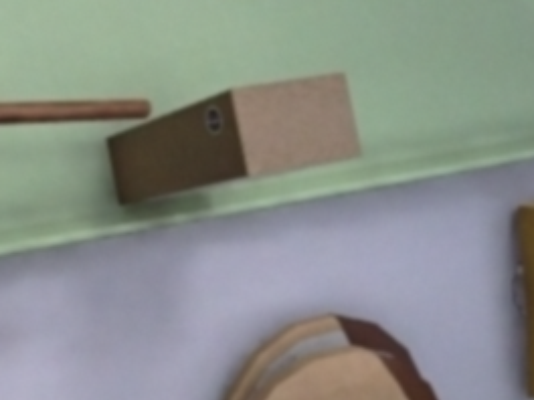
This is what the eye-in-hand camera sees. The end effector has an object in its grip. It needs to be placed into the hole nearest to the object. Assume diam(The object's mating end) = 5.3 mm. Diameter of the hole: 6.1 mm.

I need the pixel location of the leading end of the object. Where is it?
x=147, y=108

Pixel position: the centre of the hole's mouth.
x=213, y=120

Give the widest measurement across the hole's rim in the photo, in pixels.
24 px

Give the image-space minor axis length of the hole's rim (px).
13 px

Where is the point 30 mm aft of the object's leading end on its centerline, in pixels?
x=40, y=112

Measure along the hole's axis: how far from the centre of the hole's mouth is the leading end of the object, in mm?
13.7 mm

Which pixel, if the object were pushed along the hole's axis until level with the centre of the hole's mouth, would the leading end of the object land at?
x=194, y=102

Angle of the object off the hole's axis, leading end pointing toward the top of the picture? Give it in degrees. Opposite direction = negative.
-6

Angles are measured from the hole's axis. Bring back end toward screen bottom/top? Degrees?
Toward screen bottom, 6°

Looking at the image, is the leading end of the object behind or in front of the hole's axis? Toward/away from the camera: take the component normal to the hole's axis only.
Behind

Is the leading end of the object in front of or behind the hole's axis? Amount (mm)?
Behind, 8.0 mm
